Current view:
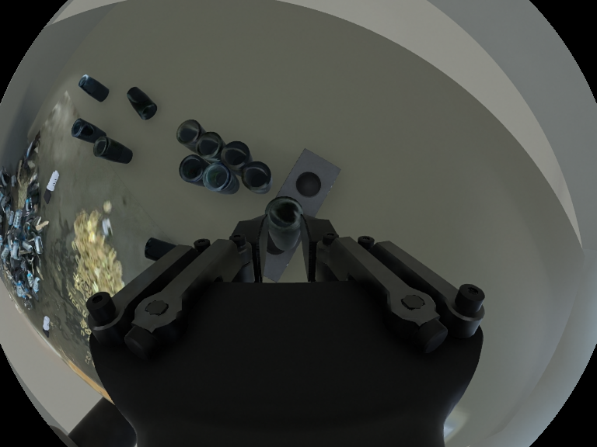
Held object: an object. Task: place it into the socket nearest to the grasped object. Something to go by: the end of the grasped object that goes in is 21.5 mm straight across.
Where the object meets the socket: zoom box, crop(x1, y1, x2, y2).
crop(240, 200, 360, 320)
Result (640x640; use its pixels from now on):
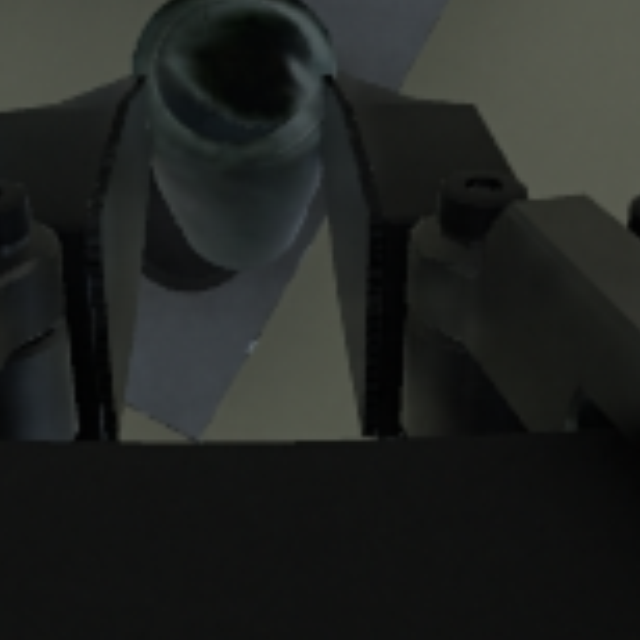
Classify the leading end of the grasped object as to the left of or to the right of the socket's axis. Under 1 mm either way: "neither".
Right
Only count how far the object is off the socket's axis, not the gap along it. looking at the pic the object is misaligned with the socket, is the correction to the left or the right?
to the left
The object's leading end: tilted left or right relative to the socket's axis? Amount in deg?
Right, 1 deg
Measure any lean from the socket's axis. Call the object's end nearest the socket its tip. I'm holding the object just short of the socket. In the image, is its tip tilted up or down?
Down
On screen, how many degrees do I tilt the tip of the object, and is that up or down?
24°, up
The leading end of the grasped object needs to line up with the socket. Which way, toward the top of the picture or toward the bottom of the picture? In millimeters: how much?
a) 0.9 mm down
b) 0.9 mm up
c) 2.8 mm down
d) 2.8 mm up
c
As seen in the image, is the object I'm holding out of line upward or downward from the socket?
upward
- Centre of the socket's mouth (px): [189, 225]
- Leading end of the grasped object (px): [240, 212]
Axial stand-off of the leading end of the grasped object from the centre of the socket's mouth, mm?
Unclear from nearly end-on: about 0 to 13 mm. A look from the side would settle it.
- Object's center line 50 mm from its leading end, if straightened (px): [245, 256]
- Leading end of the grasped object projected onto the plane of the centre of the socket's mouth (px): [240, 207]
